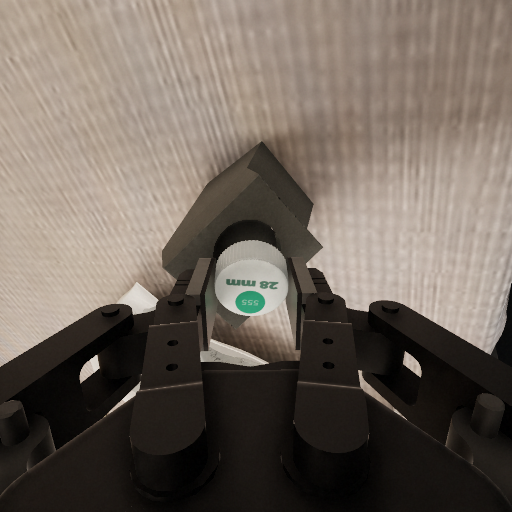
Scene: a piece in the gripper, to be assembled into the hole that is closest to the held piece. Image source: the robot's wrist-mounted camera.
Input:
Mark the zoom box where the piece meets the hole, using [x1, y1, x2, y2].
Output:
[170, 190, 300, 320]
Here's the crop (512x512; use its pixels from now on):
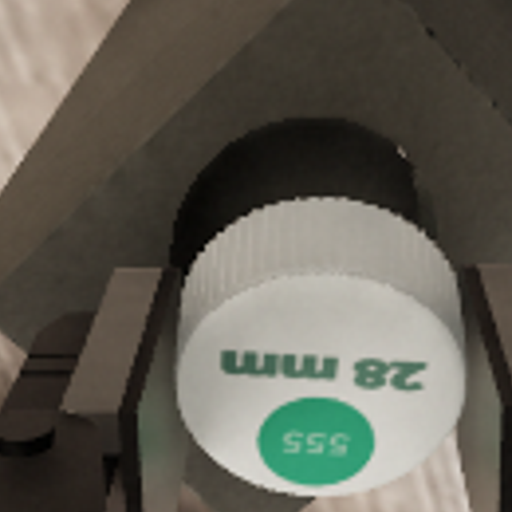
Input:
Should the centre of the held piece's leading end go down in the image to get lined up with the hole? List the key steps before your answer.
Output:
Leading end at (321, 315), hole at (306, 250)
Gap along the axis ≈ 15.2 mm
Pushed straight in, it lands at (292, 269)
Its miss has a component of 18.3 px down in the image
Scale that way ≈ 7.91 px/mm
Offset = 18.3 / 7.91 = 2.3 mm
So: no
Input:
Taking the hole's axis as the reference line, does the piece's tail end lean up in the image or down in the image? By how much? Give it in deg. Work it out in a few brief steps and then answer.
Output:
Leading end at (321, 315)
10 mm back along its center line: (321, 371)
If it were straight, that would be at (342, 350)
The difference has a component of 21.7 px down in the image
At about 8.85 px/mm, that's 21.7 / 8.85 = 2.5 mm
Its tail end leans asin(2.5 / 10) = 14° that way, so its leading end points up in the image
So: down, 14°
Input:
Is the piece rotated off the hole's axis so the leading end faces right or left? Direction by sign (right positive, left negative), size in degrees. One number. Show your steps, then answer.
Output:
Leading end at (321, 315)
10 mm back along its center line: (321, 371)
If it were straight, that would be at (342, 350)
The difference has a component of 19.7 px left
At about 9.41 px/mm, that's 19.7 / 9.41 = 2.1 mm
Its tail end leans asin(2.1 / 10) = 12° that way, so its leading end points right
So: 12
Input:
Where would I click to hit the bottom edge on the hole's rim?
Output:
(307, 375)
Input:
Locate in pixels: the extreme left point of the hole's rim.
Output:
(170, 260)
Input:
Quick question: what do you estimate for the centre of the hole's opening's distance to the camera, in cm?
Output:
17.6 cm
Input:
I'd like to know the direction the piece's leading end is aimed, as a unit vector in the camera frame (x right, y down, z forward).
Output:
[-0.02, -0.56, 0.83]
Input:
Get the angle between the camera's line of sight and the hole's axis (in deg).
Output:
23°
